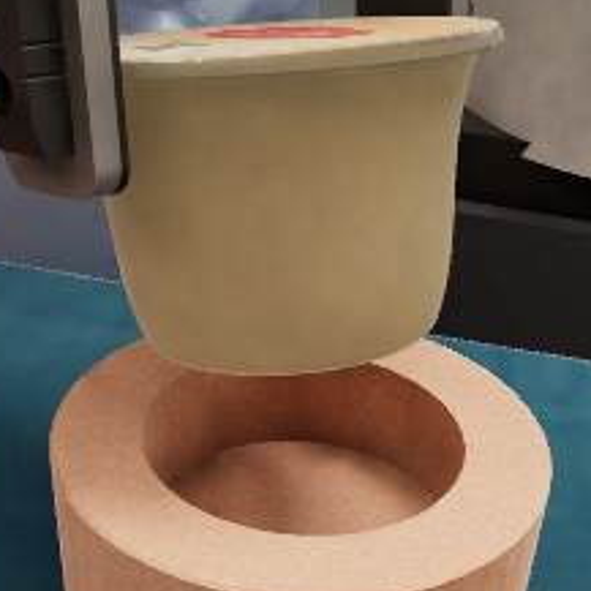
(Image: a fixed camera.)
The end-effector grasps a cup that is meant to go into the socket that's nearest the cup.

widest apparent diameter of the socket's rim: 326 px
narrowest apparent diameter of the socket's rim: 183 px

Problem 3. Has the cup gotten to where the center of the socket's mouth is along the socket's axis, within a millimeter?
no

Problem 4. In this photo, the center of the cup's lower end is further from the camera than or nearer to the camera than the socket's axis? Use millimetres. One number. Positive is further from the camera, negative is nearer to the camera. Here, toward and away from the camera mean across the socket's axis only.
+4.9

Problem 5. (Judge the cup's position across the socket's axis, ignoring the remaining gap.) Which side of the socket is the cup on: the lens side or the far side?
the far side

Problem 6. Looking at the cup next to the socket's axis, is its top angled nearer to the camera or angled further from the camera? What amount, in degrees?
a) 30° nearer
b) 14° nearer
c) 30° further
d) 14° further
d

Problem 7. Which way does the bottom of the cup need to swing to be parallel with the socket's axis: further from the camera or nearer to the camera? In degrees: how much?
further, 14°
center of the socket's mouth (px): (304, 434)

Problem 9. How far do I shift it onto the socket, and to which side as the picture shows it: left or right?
3.4 mm to the right

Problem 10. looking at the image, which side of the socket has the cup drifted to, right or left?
left
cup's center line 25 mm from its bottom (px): (281, 193)

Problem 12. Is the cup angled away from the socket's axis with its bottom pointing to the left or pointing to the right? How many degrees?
right, 7°

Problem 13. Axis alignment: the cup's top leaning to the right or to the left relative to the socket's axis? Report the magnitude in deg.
left, 7°
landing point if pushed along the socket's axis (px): (288, 419)
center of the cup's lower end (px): (292, 333)
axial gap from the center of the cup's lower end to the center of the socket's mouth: 19.0 mm
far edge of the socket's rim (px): (308, 351)
